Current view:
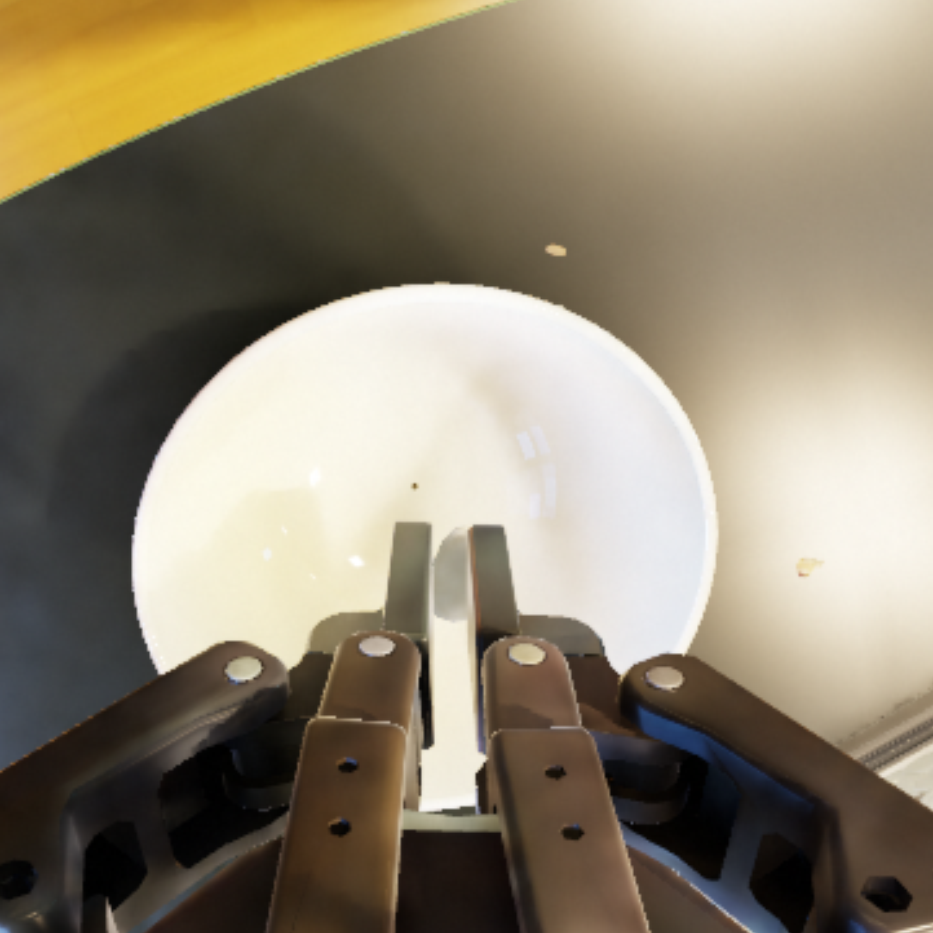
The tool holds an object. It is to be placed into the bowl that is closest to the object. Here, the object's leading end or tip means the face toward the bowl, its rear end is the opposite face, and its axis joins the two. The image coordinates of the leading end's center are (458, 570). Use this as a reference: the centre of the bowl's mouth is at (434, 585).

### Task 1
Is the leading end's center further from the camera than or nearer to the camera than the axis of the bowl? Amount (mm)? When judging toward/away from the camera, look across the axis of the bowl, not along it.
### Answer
6.3 mm nearer

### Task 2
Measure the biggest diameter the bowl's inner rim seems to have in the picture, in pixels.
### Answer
565

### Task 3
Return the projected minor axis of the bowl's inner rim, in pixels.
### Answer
494

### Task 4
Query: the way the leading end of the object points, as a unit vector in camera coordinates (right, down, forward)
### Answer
[-0.13, -0.54, 0.83]

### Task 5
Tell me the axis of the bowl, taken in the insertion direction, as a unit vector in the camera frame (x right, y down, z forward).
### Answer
[-0.19, -0.47, 0.86]

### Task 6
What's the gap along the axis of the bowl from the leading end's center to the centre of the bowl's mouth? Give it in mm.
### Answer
8.1 mm

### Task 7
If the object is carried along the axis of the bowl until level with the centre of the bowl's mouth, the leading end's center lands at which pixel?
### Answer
(452, 550)

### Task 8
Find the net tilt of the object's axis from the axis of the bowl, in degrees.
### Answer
6
